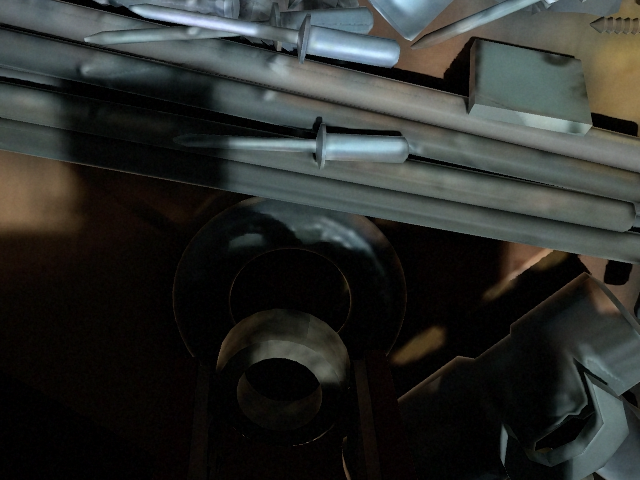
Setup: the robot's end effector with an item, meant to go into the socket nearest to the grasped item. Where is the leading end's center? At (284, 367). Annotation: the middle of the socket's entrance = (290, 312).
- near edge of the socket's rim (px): (291, 241)
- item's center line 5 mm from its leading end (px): (281, 383)
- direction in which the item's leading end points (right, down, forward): [0.05, -0.37, 0.93]
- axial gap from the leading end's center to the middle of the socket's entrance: 33 mm
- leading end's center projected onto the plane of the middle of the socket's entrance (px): (285, 283)
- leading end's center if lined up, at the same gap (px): (290, 401)
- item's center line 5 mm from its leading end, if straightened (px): (283, 384)
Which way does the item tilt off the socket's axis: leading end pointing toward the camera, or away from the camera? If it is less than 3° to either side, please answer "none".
none
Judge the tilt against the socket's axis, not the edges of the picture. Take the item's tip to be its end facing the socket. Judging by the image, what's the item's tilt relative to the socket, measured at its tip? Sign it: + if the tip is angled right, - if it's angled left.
5°
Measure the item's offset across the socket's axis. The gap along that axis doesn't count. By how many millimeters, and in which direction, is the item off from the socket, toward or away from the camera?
7 mm toward the camera
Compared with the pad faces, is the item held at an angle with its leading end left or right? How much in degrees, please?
right, 6°
